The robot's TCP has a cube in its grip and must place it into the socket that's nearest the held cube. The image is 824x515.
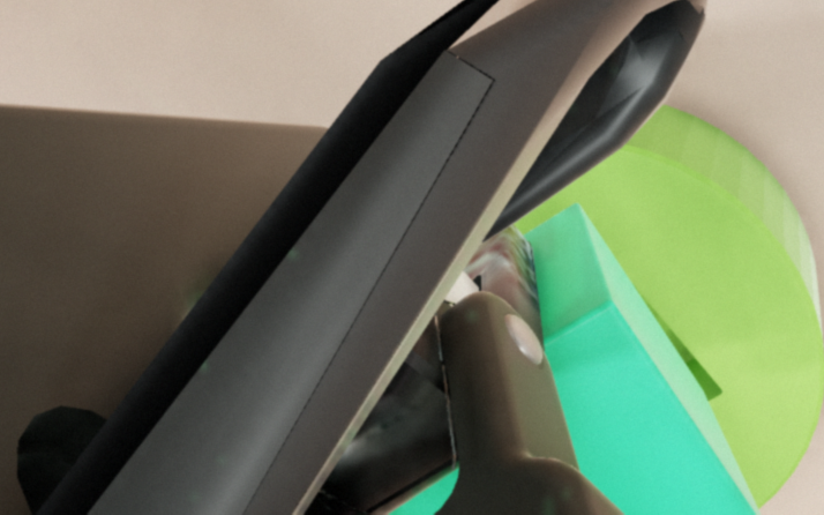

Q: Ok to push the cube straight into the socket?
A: Not yet. Swing the cube's back end 14° left and 7° away from the camera, pivoting on its leading end. Roll it 8° counterclockwise, as seen from its back end. Move the cube 6 mm right and 14 mm away from the camera. Then guide it straight in.
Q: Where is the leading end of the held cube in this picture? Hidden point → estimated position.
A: (537, 360)
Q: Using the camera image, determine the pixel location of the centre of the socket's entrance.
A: (574, 364)
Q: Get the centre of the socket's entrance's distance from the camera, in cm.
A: 17.2 cm
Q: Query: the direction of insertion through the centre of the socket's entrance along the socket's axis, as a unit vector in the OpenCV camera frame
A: [0.32, -0.35, 0.88]
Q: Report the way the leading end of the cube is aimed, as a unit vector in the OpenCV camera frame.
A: [0.04, -0.33, 0.94]
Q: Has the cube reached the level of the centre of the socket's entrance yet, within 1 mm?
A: no
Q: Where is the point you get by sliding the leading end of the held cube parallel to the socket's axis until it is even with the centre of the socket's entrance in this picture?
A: (573, 285)
